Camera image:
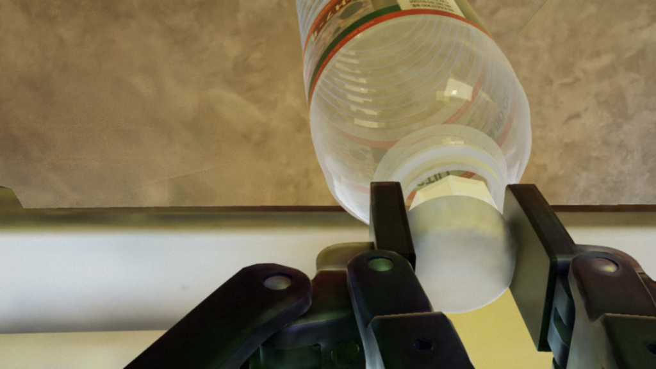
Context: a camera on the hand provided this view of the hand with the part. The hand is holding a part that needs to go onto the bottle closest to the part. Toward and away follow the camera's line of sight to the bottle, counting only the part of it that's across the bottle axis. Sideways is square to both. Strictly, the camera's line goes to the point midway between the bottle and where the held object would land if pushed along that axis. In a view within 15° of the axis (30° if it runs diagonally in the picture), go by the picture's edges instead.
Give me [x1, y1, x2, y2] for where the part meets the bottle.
[350, 100, 560, 310]
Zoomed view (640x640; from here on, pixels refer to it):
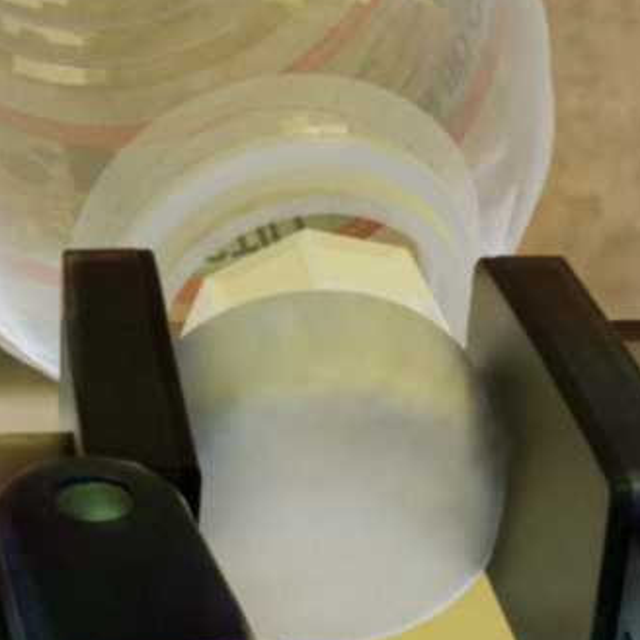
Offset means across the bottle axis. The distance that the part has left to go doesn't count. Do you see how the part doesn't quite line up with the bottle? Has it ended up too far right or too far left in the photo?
It's ended up too far left.
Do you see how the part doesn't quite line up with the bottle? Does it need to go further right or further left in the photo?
It needs to go further right.
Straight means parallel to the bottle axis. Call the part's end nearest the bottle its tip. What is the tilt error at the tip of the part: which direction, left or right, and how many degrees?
Right, 5°
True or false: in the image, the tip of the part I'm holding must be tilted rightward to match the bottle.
False
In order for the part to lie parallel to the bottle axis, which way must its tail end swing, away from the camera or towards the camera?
away
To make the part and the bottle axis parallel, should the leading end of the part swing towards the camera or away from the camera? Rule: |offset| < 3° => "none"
none
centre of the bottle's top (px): (328, 398)
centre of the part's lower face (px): (305, 435)
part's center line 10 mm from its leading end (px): (322, 519)
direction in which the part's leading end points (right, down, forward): [0.01, -0.56, 0.83]
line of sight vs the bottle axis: 41°
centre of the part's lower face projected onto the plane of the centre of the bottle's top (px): (295, 406)
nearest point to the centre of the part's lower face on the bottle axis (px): (339, 426)
